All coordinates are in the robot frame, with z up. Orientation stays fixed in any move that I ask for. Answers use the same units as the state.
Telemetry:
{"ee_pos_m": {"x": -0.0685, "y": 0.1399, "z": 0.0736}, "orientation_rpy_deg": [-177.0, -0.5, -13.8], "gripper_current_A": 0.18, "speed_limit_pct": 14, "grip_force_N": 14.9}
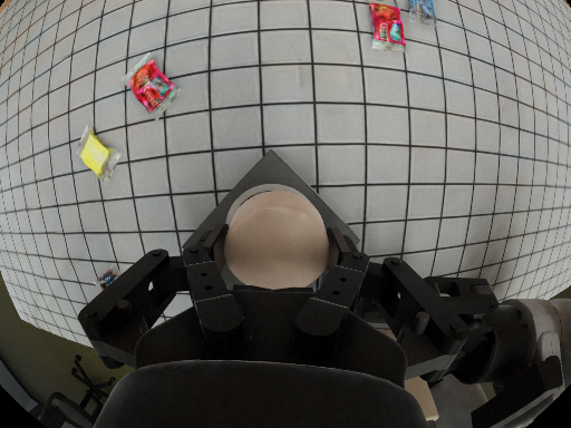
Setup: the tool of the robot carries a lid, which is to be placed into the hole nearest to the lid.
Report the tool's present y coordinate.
0.1399
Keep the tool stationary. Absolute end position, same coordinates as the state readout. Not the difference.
{"x": -0.0685, "y": 0.1399, "z": 0.0736}
